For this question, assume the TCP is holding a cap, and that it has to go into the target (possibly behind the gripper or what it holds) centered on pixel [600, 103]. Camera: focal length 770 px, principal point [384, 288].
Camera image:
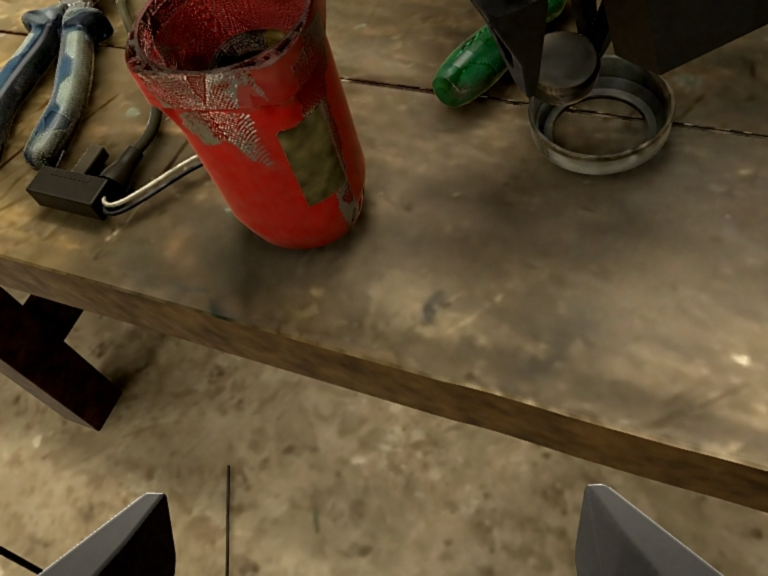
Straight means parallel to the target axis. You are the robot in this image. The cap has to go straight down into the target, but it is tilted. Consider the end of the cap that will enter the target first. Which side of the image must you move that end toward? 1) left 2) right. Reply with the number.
2

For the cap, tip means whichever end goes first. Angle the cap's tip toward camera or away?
toward

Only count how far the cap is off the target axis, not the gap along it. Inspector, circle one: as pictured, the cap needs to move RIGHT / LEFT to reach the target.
Right

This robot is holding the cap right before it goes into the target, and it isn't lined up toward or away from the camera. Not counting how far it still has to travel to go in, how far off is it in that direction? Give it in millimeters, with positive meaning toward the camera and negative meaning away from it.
-5.4 mm

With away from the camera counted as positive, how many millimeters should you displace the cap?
-5.4 mm
